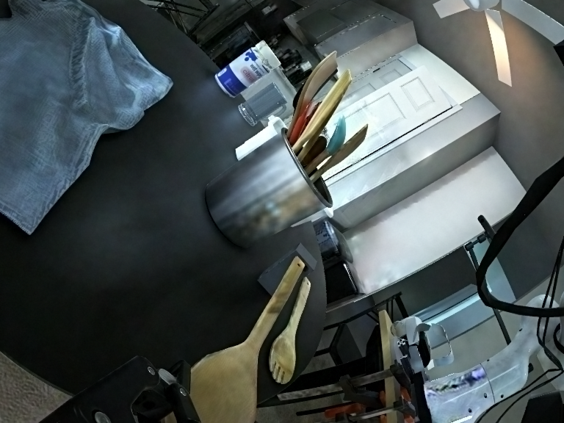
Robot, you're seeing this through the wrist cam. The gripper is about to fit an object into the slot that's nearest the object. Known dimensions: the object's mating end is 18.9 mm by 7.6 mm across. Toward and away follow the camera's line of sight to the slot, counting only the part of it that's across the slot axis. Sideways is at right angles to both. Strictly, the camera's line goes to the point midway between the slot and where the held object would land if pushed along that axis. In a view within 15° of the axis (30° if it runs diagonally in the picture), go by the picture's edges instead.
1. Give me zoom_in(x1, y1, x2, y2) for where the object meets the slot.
zoom_in(250, 220, 350, 320)
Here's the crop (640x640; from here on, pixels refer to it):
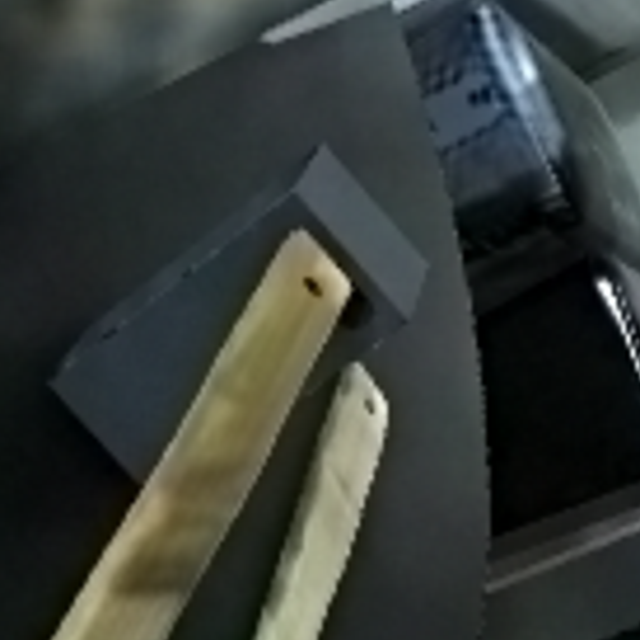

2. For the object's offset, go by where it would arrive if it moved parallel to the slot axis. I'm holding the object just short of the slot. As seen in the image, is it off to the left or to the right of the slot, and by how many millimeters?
To the left, 7 mm

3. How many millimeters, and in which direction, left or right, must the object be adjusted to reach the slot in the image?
7 mm, right

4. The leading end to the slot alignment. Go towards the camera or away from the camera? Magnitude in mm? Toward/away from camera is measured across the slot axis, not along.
Away, 11 mm

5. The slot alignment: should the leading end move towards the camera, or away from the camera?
Away

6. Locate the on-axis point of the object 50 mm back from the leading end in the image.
(271, 352)

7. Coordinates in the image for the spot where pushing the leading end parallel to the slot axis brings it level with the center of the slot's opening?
(330, 240)

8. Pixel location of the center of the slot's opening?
(338, 293)

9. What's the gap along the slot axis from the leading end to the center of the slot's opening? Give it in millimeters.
Unclear from this far: about 0 to 33 mm. A closer look would help.

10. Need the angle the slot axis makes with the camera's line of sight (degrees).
25.2°

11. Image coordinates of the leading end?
(318, 262)

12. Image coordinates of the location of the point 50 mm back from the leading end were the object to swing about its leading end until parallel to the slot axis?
(271, 354)
